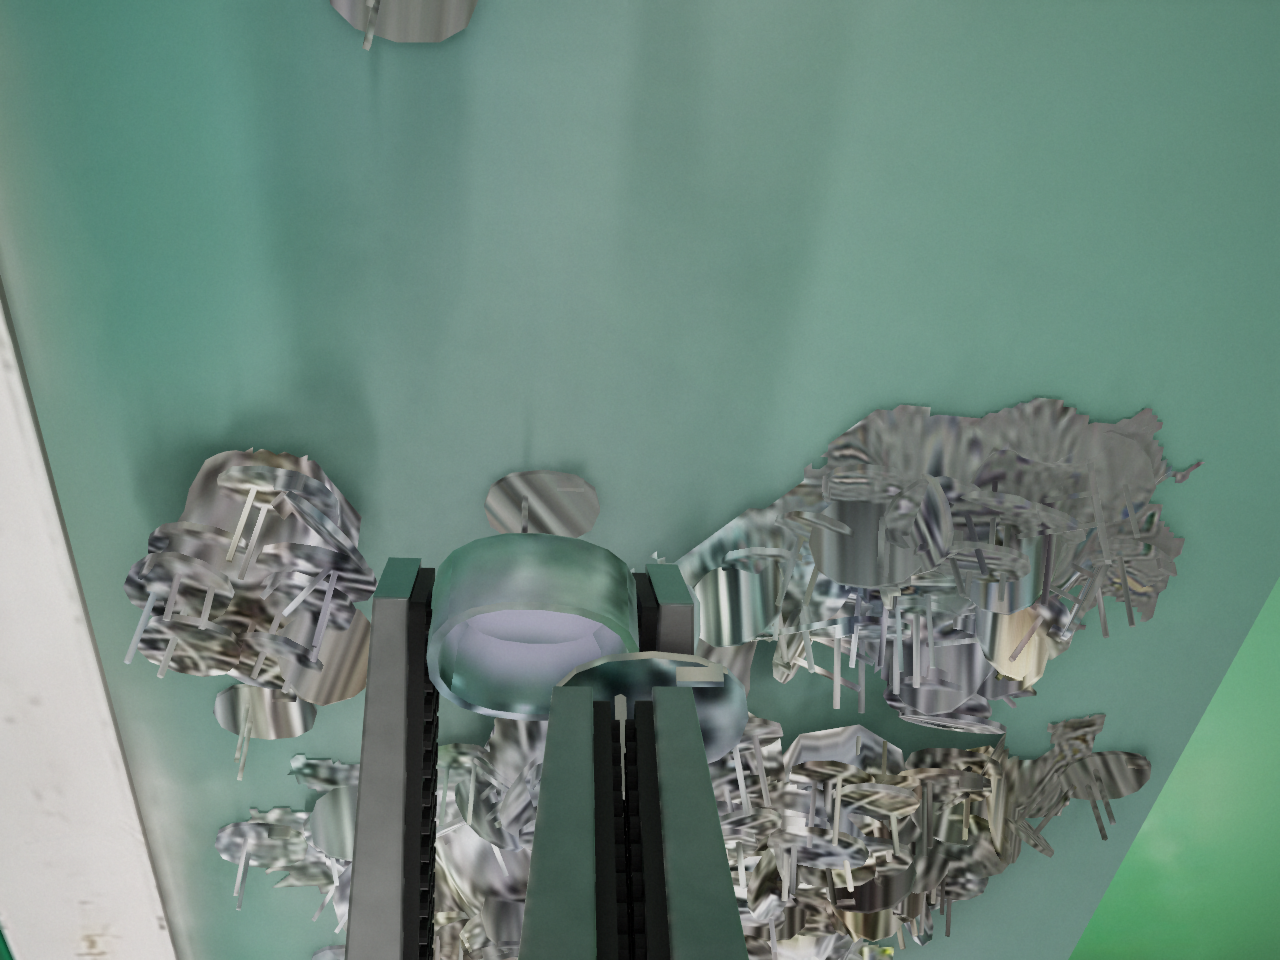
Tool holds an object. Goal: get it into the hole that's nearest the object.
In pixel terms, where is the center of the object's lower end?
[649, 710]

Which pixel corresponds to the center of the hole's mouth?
[533, 664]

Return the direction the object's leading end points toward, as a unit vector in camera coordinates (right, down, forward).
[-0.03, -0.61, 0.79]

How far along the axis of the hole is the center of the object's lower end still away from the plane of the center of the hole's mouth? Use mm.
10 mm

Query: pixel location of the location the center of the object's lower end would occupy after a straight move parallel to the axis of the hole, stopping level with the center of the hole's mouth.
[645, 648]

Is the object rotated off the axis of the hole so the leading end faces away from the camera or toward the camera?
Away

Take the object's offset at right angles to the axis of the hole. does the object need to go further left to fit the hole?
yes

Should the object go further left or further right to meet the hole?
left

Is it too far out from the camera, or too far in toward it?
Too far in toward the camera, 2 mm.

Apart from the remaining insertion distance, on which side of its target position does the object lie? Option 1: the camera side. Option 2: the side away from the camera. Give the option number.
1
